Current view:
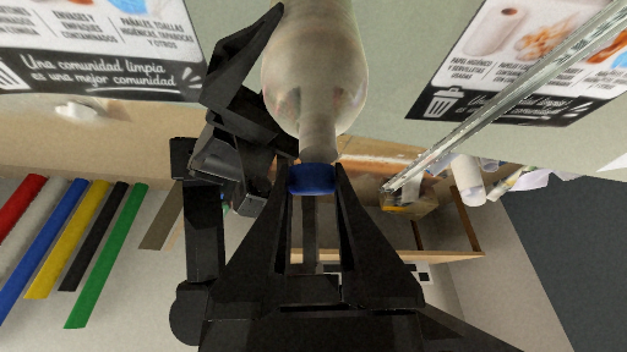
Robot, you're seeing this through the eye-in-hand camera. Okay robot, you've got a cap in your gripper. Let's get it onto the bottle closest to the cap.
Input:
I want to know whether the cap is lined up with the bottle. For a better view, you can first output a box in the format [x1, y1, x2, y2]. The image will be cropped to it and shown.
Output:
[250, 90, 380, 220]
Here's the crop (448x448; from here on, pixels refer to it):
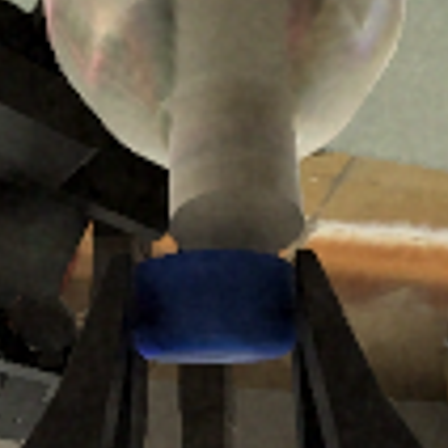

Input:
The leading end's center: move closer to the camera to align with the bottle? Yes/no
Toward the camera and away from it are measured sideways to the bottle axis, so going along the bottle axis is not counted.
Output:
yes

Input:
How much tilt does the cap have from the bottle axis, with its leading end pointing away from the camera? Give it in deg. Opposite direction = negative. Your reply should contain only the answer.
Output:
-16.3

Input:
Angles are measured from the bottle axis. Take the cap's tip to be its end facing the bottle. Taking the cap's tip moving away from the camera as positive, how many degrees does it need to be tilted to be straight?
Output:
16.3°

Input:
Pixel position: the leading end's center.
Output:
(213, 270)

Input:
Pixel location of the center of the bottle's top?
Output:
(236, 228)

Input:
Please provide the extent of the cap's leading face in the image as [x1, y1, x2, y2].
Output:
[134, 248, 292, 288]

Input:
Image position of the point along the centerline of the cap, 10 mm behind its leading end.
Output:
(215, 325)

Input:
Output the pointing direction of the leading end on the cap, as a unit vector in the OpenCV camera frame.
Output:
[-0.03, -0.98, 0.21]

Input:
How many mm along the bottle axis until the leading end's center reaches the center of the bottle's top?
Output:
6 mm

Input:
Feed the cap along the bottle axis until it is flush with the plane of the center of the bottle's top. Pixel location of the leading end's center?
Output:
(212, 241)
